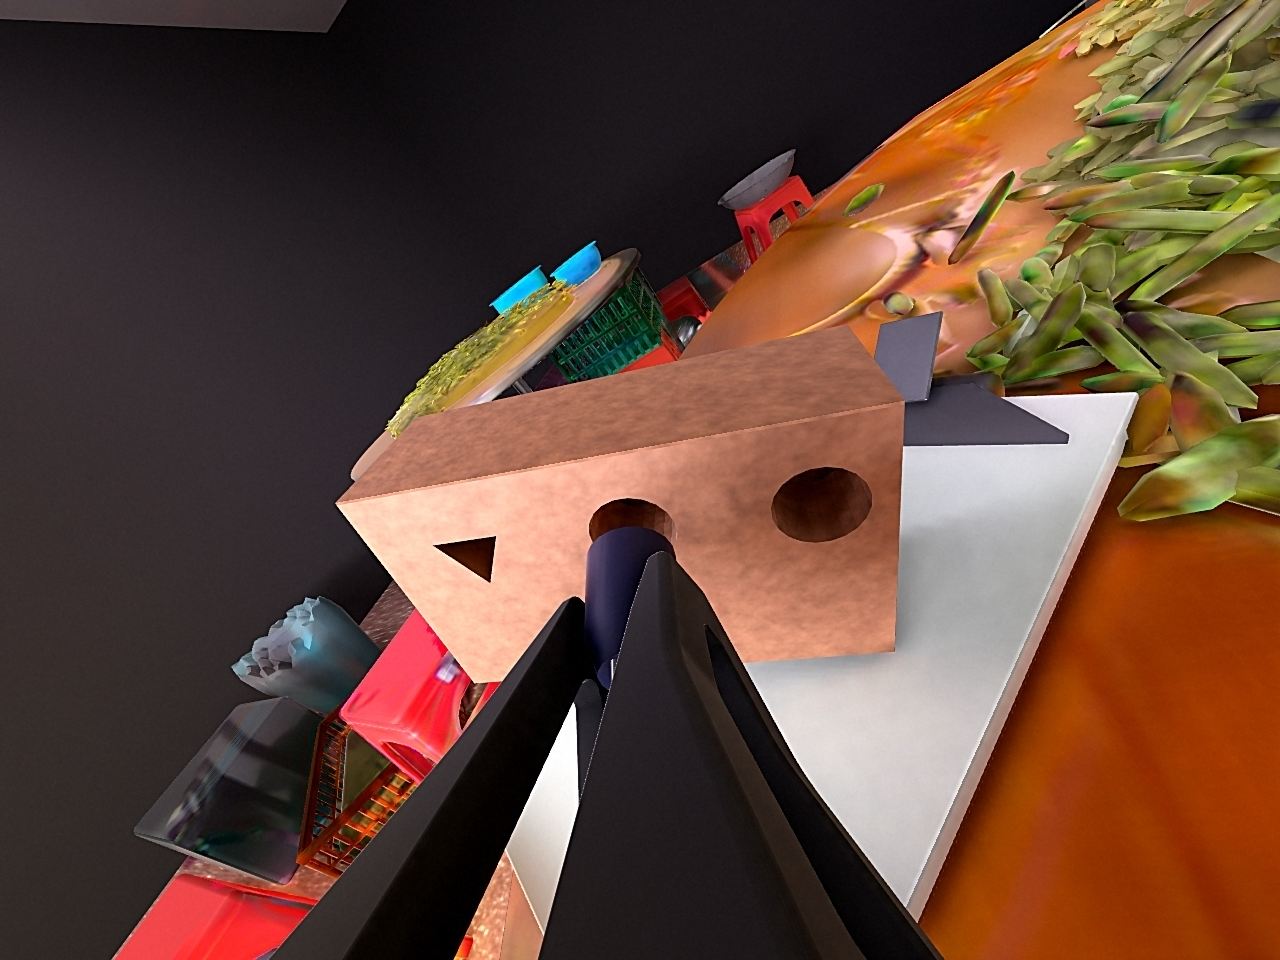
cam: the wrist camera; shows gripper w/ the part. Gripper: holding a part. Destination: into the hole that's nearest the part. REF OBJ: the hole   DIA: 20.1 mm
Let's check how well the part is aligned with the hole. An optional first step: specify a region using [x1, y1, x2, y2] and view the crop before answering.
[570, 420, 790, 640]
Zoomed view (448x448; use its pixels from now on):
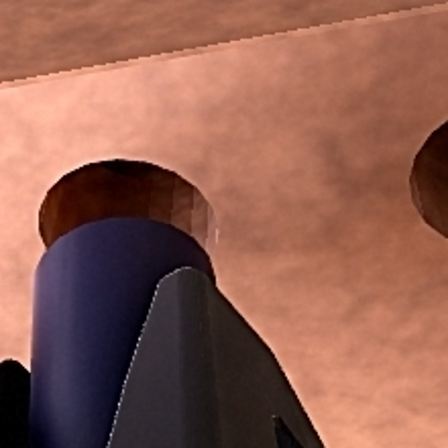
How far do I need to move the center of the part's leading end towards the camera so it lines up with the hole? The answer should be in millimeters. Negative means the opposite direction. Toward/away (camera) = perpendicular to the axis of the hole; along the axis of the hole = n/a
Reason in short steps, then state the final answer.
Leading end at (124,285), hole at (127,230)
Gap along the axis ≈ 11.6 mm
Pushed straight in, it lands at (135,209)
Its miss has a component of 21.6 px towards the camera
Scale that way ≈ 6.75 px/mm
Offset = 21.6 / 6.75 = 3.2 mm
Answer: -3.2
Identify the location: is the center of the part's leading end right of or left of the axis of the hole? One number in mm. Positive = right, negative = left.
0.5
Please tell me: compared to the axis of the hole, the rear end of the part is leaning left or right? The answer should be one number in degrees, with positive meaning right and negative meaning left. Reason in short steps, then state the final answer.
Leading end at (124,285)
10 mm back along its center line: (128,363)
If it were straight, that would be at (112,362)
The difference has a component of 15.8 px right
At about 10.81 px/mm, that's 15.8 / 10.81 = 1.5 mm
Its rear end leans asin(1.5 / 10) = 9° that way, so its leading end points left
Answer: 9
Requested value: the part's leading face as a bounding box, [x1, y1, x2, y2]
[33, 217, 214, 347]
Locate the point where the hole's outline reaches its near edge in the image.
(138,160)
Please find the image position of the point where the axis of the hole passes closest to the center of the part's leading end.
(116,306)
